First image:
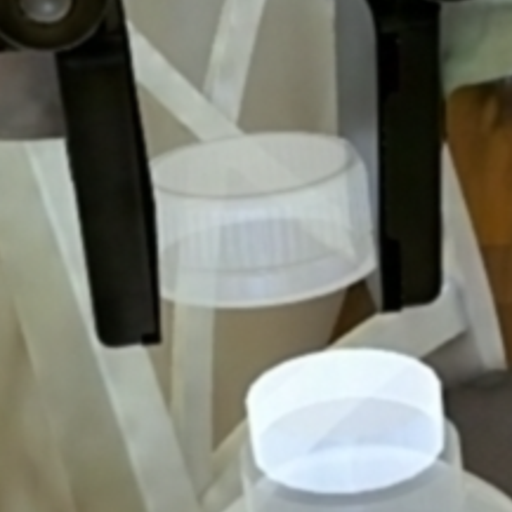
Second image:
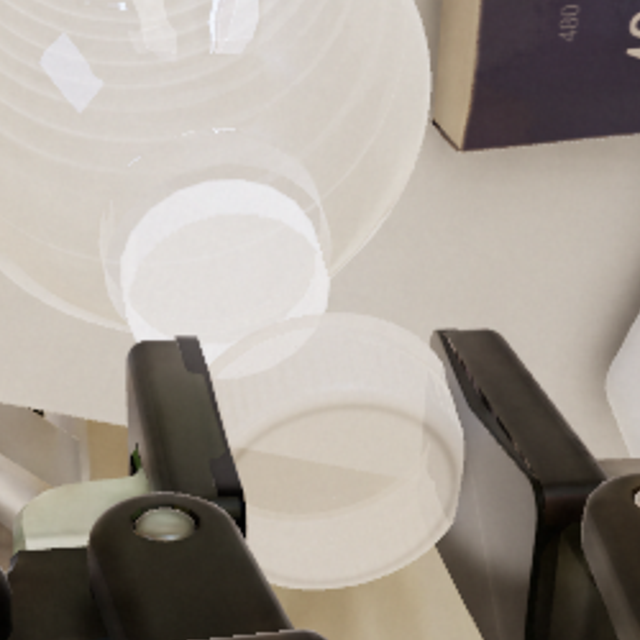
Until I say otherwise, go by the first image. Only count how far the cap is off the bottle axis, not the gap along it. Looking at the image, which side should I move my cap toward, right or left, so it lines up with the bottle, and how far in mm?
Right, 7.6 mm
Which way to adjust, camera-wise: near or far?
Near.
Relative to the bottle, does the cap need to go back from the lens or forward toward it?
Forward toward the lens, 3.9 mm.
